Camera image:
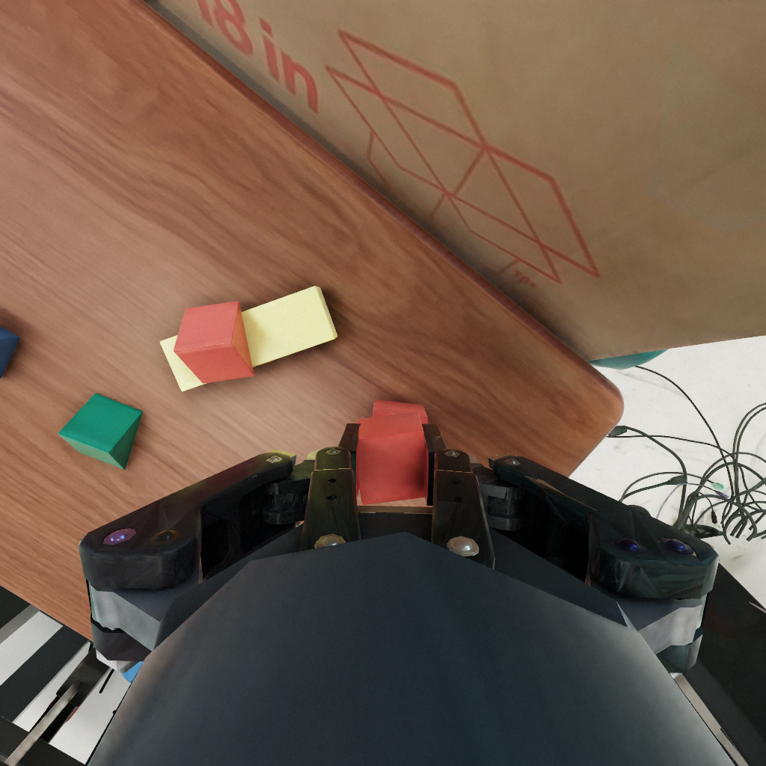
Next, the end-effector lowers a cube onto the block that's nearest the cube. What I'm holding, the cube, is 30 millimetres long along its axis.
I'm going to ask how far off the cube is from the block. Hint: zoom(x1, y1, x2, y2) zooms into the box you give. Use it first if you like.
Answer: zoom(320, 360, 460, 500)
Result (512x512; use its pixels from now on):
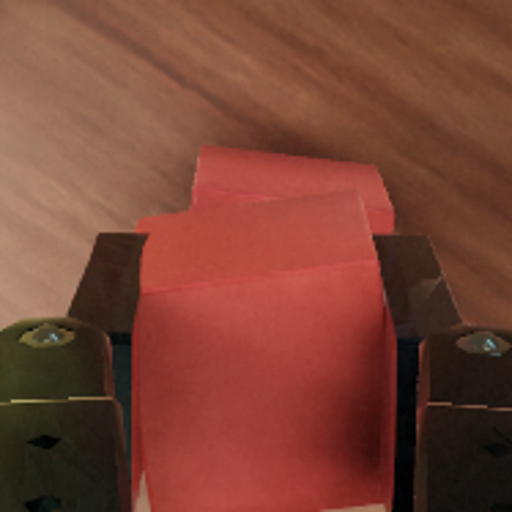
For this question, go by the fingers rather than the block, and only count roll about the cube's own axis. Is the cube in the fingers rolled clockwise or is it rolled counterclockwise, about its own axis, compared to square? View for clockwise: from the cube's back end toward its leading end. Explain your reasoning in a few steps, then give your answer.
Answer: Across its leading end, its midline runs from (153, 320) to (373, 291)
Square in the fingers, that would run from (151, 304) to (374, 307)
So it's rolled about 9° counterclockwise
Answer: Counterclockwise
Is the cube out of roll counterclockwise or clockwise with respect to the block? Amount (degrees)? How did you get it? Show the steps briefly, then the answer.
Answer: Across its leading end, its midline runs from (153, 320) to (373, 291)
Matched to the block, that would run from (152, 292) to (373, 319)
So it's rolled about 15° counterclockwise
Answer: Counterclockwise, 15°
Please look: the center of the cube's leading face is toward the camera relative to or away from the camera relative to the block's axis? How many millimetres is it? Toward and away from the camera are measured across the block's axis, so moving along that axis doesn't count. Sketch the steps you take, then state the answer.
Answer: Leading end at (262, 306), block at (280, 301)
Gap along the axis ≈ 10.9 mm
Pushed straight on, it lands at (262, 279)
Its miss has a component of 22.5 px toward the camera
Scale that way ≈ 6.83 px/mm
Offset = 22.5 / 6.83 = 3.3 mm
Answer: Toward, 3.3 mm
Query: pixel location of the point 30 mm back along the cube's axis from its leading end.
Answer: (265, 401)
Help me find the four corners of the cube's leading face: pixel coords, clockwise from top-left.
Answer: (136, 216), (359, 186), (386, 393), (169, 420)
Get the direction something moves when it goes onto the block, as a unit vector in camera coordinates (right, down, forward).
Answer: [0.01, -0.18, 0.98]
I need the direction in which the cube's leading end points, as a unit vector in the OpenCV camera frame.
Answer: [0.01, -0.19, 0.98]
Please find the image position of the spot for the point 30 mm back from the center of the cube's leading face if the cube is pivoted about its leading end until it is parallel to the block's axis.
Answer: (265, 397)
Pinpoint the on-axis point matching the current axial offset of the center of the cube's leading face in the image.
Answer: (282, 328)
